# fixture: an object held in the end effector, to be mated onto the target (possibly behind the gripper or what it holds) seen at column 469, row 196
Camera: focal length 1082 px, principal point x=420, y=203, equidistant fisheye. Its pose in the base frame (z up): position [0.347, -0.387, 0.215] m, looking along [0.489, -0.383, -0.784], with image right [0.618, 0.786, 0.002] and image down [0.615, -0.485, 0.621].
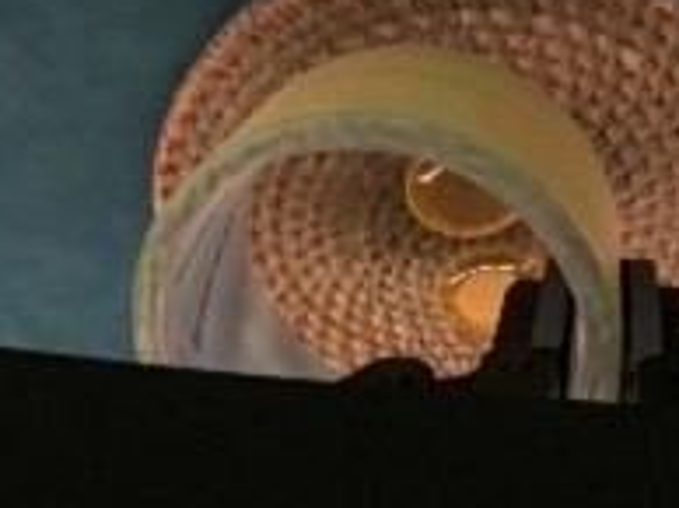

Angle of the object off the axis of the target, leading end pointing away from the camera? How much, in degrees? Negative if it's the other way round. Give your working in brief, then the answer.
Leading end at x=415, y=243
50 mm back along its center line: x=369, y=350
If it were straight, that would be at x=415, y=418
The difference has a component of 56.1 px nearer to the camera
At about 3.66 px/mm, that's 56.1 / 3.66 = 15.3 mm
Its back end leans asin(15.3 / 50) = 18° that way, so its leading end points further from the camera
Final answer: +18
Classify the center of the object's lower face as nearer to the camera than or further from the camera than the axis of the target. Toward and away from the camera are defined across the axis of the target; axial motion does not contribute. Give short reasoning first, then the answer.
Leading end at x=415, y=243, target at x=469, y=196
Gap along the axis ≈ 20.9 mm
Pushed straight on, it lands at x=415, y=185
Its miss has a component of 11.9 px nearer to the camera
Scale that way ≈ 3.35 px/mm
Offset = 11.9 / 3.35 = 3.6 mm
Final answer: nearer
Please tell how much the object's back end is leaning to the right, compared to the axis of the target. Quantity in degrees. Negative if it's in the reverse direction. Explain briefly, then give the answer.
Leading end at x=415, y=243
50 mm back along its center line: x=369, y=350
If it were straight, that would be at x=415, y=418
The difference has a component of 41.9 px to the left
At about 5.48 px/mm, that's 41.9 / 5.48 = 7.6 mm
Its back end leans asin(7.6 / 50) = 9° that way, so its leading end points to the right
Final answer: -9
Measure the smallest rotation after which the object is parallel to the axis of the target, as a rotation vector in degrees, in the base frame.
[3, 20, 0]
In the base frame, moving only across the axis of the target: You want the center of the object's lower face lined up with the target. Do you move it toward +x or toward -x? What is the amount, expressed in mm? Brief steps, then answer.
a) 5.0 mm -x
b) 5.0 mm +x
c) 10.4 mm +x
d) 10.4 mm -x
Move to the right ≈ 12.6 mm, along [0.59, 0.81, 0.00]
Move further from the camera ≈ 3.6 mm, along [0.81, -0.59, 0.00]
x: 12.6 × 0.59 + 3.6 × 0.81 = 10.4 mm
Final answer: c
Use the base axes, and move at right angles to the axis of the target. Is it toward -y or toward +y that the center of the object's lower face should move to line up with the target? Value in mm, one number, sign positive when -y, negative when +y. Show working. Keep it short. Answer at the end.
Move to the right ≈ 12.6 mm, along [0.59, 0.81, 0.00]
Move further from the camera ≈ 3.6 mm, along [0.81, -0.59, 0.00]
y: 12.6 × 0.81 + 3.6 × -0.59 = 8.1 mm
Final answer: -8.1
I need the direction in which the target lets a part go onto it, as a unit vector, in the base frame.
[0.00, 0.00, -1.00]
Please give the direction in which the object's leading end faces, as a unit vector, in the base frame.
[0.34, -0.06, -0.94]
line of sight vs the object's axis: 25 degrees
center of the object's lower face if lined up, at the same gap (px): x=473, y=254
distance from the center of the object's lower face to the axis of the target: 13.1 mm
